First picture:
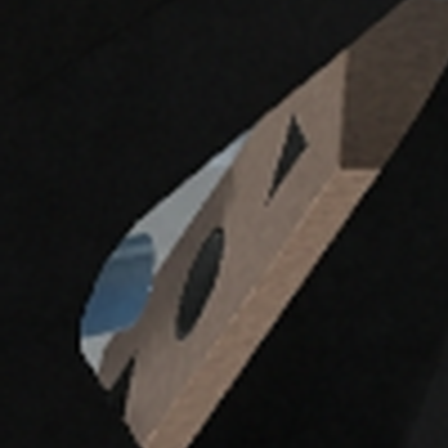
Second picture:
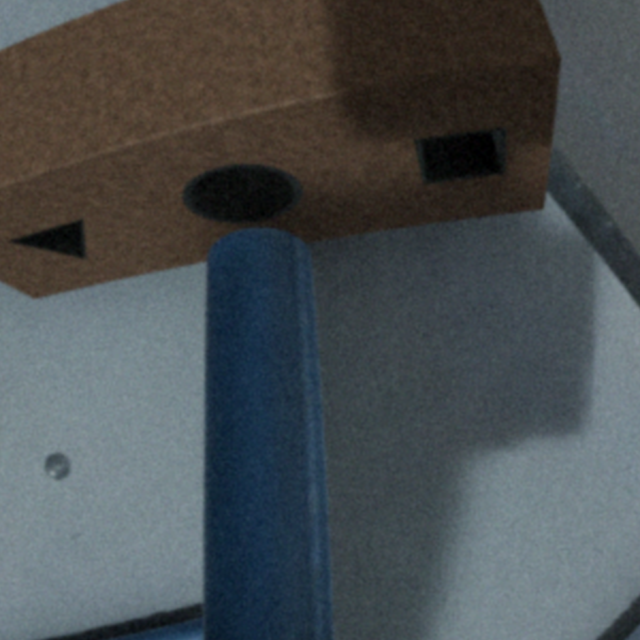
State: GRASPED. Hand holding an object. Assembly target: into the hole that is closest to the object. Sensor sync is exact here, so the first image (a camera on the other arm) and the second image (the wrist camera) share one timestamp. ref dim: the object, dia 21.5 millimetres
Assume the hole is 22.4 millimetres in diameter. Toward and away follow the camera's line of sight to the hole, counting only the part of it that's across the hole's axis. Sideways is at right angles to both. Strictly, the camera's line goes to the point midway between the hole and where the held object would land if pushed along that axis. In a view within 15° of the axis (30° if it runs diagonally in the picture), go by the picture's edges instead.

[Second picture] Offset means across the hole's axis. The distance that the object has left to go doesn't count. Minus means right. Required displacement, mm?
2.7 mm
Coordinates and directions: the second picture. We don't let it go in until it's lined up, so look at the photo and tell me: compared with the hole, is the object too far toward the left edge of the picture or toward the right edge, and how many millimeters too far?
Toward the right edge, 2.7 mm
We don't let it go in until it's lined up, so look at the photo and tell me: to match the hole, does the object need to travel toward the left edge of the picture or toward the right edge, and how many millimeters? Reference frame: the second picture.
Toward the left edge, 2.7 mm
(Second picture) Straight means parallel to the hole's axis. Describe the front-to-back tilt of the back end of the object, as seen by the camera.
Leaning toward the camera
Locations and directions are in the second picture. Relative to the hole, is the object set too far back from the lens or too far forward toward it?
Too far back from the lens, 1.8 mm.
